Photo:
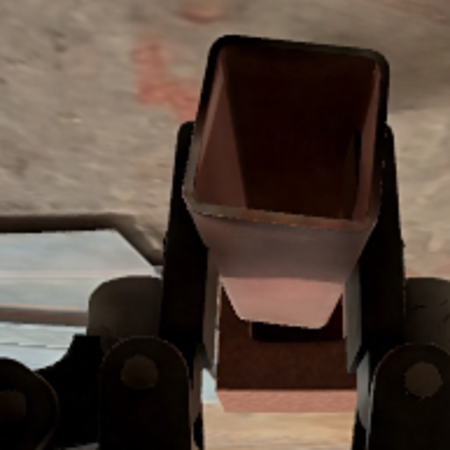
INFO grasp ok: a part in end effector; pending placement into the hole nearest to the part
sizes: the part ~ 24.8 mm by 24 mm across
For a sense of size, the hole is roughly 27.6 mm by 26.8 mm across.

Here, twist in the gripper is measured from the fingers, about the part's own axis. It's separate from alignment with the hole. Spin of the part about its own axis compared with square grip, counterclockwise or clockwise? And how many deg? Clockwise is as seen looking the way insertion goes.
6° clockwise
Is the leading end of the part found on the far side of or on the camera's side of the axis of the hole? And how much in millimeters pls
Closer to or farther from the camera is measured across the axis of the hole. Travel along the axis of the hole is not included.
0 mm
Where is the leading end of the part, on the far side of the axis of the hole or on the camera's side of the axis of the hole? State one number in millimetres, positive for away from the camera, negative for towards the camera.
0
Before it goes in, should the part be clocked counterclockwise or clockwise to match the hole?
counterclockwise
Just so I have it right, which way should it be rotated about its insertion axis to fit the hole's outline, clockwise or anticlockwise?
Anticlockwise
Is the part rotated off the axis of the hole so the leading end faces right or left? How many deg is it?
1° left
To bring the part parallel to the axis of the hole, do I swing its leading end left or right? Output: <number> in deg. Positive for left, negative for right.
-1
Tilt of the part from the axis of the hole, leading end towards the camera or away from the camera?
away
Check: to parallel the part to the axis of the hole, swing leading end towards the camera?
yes
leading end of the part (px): (286, 278)
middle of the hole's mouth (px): (298, 294)
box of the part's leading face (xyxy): [233, 227, 337, 329]
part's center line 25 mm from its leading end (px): (286, 259)
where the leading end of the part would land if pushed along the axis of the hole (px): (286, 295)
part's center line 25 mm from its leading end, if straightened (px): (285, 241)
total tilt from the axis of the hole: 10°
